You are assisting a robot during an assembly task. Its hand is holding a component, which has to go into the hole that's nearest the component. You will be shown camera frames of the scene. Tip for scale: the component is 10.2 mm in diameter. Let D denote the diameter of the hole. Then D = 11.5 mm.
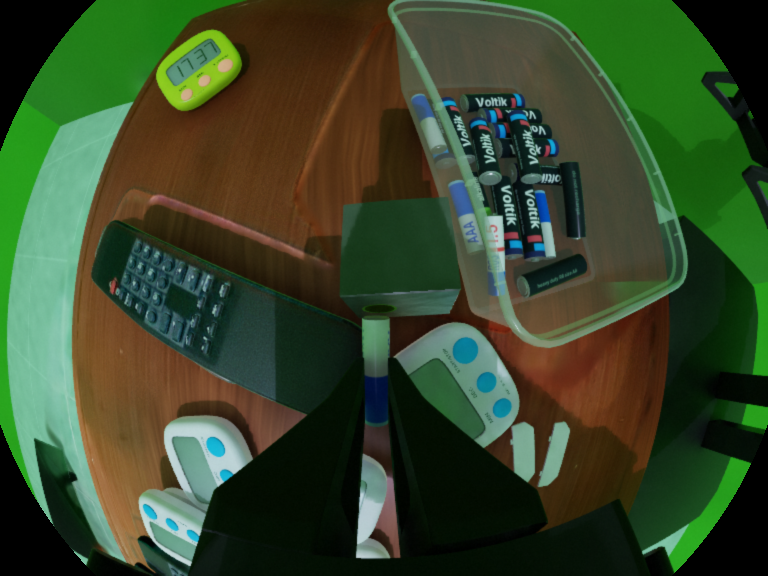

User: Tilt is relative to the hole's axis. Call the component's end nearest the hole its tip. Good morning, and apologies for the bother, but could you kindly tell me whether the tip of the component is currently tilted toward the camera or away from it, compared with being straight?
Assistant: Toward
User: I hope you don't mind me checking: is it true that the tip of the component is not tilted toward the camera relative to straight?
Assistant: No
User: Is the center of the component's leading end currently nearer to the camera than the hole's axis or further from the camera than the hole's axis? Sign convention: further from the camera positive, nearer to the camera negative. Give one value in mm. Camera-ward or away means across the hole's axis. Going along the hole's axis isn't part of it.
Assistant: -2
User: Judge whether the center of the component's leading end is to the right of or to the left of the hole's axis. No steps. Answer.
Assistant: left
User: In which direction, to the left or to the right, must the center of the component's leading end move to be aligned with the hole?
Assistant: right
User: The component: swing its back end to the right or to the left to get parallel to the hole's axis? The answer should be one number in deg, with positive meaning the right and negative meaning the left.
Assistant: 1
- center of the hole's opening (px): [379, 308]
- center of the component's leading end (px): [375, 316]
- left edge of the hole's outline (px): [364, 309]
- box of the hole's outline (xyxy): [364, 304, 394, 312]
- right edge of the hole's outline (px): [394, 308]
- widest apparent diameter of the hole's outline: 30 px
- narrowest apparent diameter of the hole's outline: 8 px
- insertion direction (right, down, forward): [-0.02, -0.95, 0.32]
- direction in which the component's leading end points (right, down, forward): [0.00, -1.00, -0.04]
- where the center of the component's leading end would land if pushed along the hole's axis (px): [375, 307]
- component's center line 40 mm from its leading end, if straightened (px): [377, 424]
